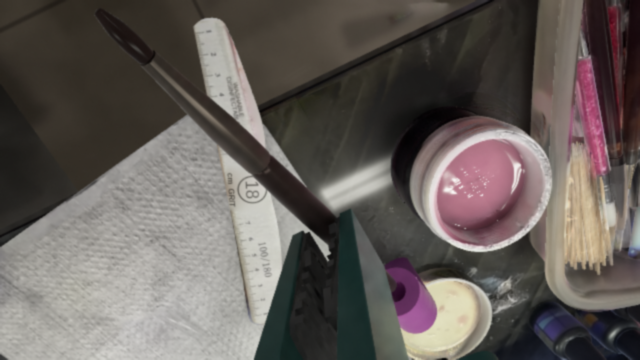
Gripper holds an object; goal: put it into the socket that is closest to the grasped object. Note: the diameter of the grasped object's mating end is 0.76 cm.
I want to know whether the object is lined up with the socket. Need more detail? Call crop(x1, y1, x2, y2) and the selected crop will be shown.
crop(330, 250, 430, 350)
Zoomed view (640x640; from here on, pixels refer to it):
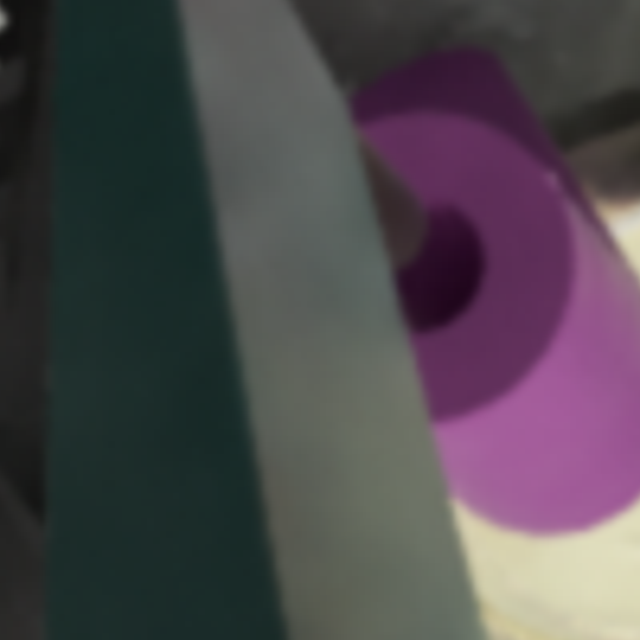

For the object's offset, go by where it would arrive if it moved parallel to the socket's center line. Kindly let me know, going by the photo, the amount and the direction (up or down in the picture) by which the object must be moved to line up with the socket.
Up, 1.4 mm

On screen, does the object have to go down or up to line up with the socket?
Up

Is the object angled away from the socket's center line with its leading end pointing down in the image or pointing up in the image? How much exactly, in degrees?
Can't tell exactly from this view: somewhere between 5 deg up and 30 deg down. I'd look again from closer, or from another side.

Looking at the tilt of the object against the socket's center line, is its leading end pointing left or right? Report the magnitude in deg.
Can't tell exactly from this view: probably between 16 deg left and 19 deg right. A closer look or another angle would help.

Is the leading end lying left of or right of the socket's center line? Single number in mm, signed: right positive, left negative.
1.3

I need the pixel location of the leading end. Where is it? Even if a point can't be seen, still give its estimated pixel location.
[390, 234]

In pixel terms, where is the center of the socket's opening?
[416, 263]

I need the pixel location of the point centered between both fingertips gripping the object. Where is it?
[56, 18]

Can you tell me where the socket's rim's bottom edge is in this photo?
[423, 332]

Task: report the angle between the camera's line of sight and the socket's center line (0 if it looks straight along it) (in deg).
23 deg

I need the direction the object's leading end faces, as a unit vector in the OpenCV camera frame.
[0.43, 0.48, 0.77]

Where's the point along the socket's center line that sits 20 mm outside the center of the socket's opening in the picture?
[330, 178]

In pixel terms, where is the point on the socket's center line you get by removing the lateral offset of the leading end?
[370, 218]

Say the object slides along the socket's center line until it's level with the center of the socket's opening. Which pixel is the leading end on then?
[435, 280]
